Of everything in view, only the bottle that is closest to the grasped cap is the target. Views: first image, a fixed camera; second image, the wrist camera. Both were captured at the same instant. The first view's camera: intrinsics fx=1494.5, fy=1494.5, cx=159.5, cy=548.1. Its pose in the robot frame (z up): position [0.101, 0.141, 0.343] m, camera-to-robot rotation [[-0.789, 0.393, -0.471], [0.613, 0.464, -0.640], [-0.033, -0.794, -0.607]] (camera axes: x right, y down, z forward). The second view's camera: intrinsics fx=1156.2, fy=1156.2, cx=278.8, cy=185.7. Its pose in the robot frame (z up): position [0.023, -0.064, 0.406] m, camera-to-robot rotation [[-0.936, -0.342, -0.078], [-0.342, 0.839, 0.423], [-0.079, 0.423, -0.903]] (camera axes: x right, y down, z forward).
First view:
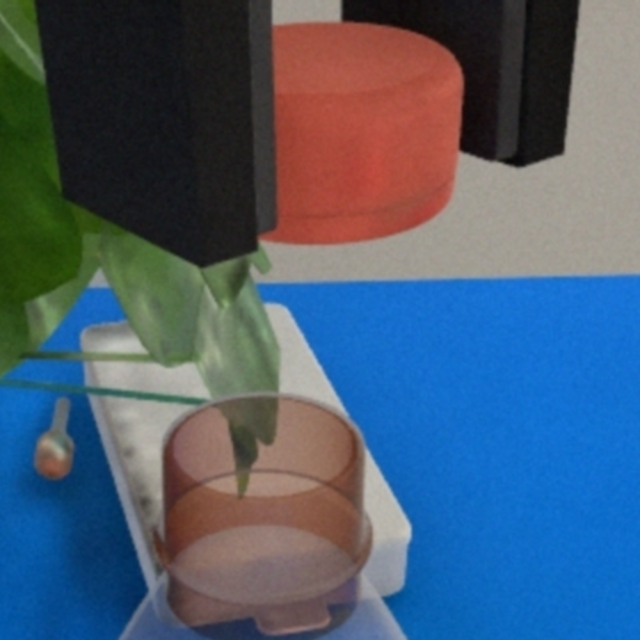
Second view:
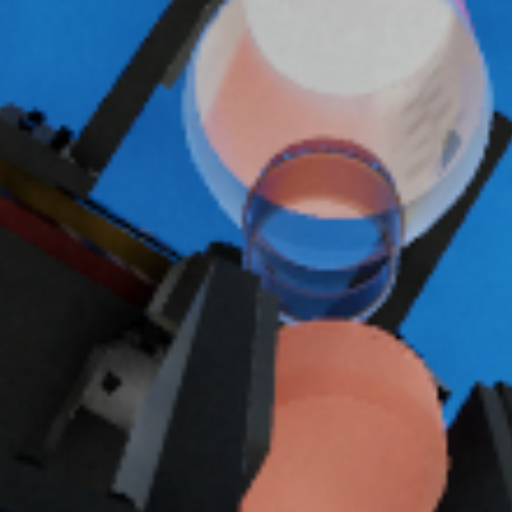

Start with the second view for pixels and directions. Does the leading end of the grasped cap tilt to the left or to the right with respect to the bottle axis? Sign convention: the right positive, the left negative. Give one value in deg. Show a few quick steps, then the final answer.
Leading end at [331, 409]
10 mm back along its center line: [330, 453]
If it were straight, that would be at [328, 455]
The difference has a component of 2.0 px to the right
At about 7.66 px/mm, that's 2.0 / 7.66 = 0.3 mm
Its back end leans asin(0.3 / 10) = 2° that way, so its leading end points to the left
Final answer: -2
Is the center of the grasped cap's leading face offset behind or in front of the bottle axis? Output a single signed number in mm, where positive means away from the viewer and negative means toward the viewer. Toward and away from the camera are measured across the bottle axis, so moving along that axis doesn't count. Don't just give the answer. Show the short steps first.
The second view: leading end at [331, 409], bottle at [319, 263]
The first view: leading end at [317, 192], bottle at [263, 444]
Let g be the gap along the axis, d the offset away from the second view's camera, and s the offset to the right in the second view
s ≈ 3.5 mm
In the second view it looks 20.0 mm out along the axis: 0.48 g + 0.87 d - 0.02 s = 20.0
In the first view it looks 27.9 mm out along the axis: 0.83 g - 0.29 d + 0.47 s = 27.9
Solving: g = 33.3 mm, d = 4.7 mm
Final answer: +4.7
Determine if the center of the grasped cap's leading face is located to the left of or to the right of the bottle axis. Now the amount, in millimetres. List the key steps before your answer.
Leading end at [331, 409], bottle at [319, 263]
Gap along the axis ≈ 33.1 mm
Pushed straight on, it lands at [339, 289]
Its miss has a component of 21.7 px to the right
Scale that way ≈ 6.11 px/mm
Offset = 21.7 / 6.11 = 3.6 mm
Final answer: 3.6 mm right
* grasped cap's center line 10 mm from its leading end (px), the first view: [319, 103]
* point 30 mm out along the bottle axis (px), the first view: [265, 220]
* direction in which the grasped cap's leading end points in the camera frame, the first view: [0.05, 0.82, 0.57]
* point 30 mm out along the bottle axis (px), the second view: [309, 367]
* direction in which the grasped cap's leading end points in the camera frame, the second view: [0.05, -0.39, 0.92]
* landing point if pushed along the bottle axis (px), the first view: [309, 442]
